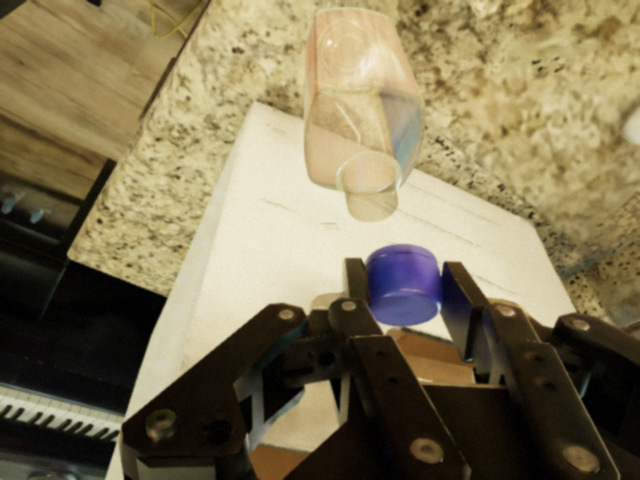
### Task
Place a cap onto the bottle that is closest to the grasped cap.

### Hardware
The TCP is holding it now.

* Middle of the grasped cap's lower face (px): [399, 264]
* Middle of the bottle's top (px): [372, 204]
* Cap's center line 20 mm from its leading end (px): [403, 307]
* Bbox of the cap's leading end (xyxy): [363, 242, 436, 283]
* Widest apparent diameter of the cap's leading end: 74 px
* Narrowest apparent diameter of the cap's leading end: 40 px
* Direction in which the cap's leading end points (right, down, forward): [0.04, -0.80, 0.60]
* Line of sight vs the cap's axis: 56°
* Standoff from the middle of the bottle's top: 30.9 mm
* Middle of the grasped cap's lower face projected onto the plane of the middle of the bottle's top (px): [389, 214]

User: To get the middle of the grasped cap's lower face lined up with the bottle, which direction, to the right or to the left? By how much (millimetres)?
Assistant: Left, 6.9 mm

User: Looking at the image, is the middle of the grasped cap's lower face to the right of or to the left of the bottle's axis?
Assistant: Right

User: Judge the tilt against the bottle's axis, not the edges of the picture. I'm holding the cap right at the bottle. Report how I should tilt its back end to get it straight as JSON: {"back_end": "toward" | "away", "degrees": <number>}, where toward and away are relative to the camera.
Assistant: {"back_end": "toward", "degrees": 7}

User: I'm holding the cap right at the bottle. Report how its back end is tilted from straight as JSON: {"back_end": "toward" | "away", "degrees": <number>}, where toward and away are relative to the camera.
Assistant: {"back_end": "away", "degrees": 7}

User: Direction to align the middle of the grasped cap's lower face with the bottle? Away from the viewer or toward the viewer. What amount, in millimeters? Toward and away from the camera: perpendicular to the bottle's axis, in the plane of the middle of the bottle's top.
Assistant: Toward, 7.7 mm

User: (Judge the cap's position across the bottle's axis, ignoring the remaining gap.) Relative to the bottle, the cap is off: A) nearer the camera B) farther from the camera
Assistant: B
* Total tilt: 8°
